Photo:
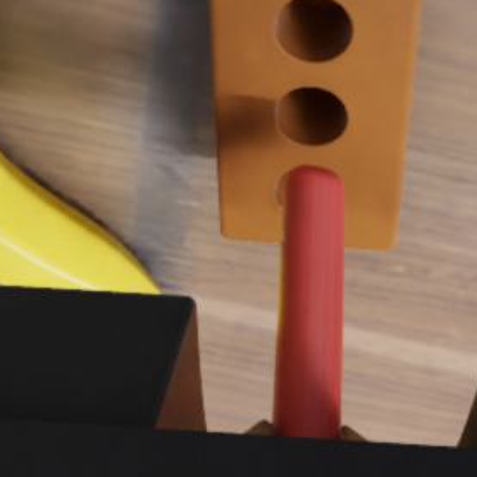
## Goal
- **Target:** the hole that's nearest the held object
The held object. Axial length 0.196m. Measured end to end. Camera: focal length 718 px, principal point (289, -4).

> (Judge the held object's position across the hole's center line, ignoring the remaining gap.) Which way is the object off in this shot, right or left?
It's off to the right.
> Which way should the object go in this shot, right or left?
It should go left.
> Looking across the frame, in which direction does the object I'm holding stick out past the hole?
To the right.
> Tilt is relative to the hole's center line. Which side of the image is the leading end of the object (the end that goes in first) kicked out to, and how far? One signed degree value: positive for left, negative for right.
-2°
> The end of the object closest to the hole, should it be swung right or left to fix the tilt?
It should be swung left.
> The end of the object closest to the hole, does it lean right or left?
It leans right.
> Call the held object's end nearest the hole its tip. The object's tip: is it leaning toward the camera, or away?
toward
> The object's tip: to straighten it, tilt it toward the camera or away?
Away, by 20°.
